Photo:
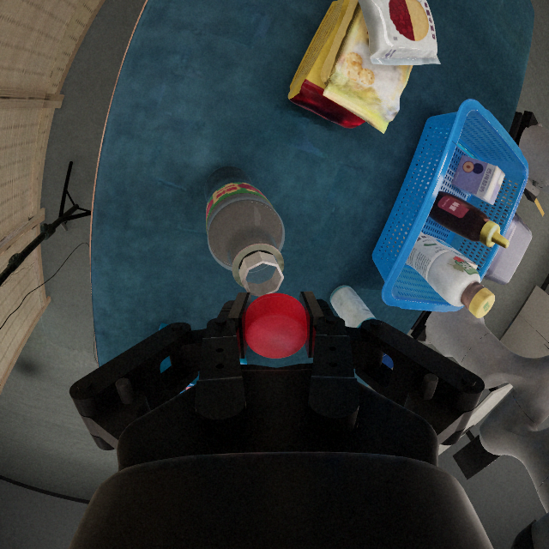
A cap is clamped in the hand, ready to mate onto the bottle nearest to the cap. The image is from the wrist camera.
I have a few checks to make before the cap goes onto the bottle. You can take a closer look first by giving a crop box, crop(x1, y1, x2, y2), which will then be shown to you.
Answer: crop(200, 230, 330, 360)
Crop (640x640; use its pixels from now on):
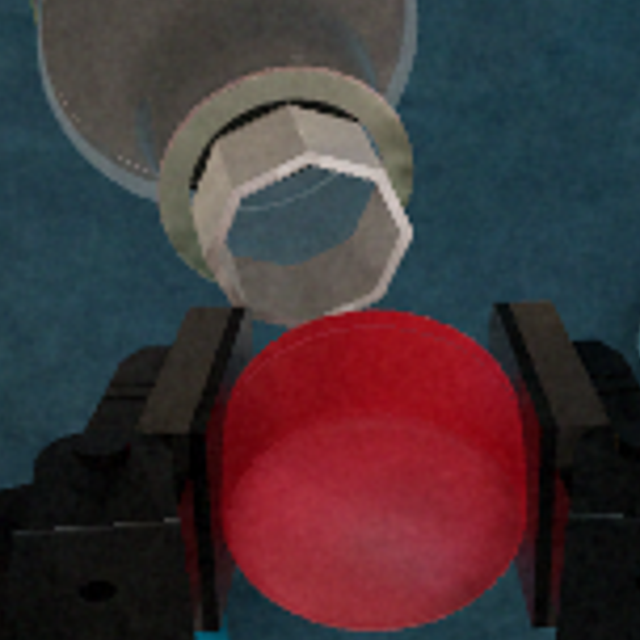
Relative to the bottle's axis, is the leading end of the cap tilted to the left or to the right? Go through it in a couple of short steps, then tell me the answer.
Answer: Leading end at (372, 432)
10 mm back along its center line: (373, 494)
If it were straight, that would be at (397, 497)
The difference has a component of 21.2 px to the left
At about 10.21 px/mm, that's 21.2 / 10.21 = 2.1 mm
Its back end leans asin(2.1 / 10) = 12° that way, so its leading end points to the right
Answer: Right
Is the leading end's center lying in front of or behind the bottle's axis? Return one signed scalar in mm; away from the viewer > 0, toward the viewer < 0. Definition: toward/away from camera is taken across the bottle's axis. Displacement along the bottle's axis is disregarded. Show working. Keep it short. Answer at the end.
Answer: Leading end at (372, 432), bottle at (310, 245)
Gap along the axis ≈ 29.1 mm
Pushed straight on, it lands at (313, 278)
Its miss has a component of 31.8 px away from the viewer
Scale that way ≈ 6.81 px/mm
Offset = 31.8 / 6.81 = 4.7 mm
Answer: 4.7
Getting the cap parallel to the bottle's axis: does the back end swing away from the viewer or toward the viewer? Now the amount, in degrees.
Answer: 7° away
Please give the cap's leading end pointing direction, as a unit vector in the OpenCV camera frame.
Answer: [-0.01, -0.48, 0.88]
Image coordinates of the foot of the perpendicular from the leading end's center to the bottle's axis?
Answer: (369, 397)
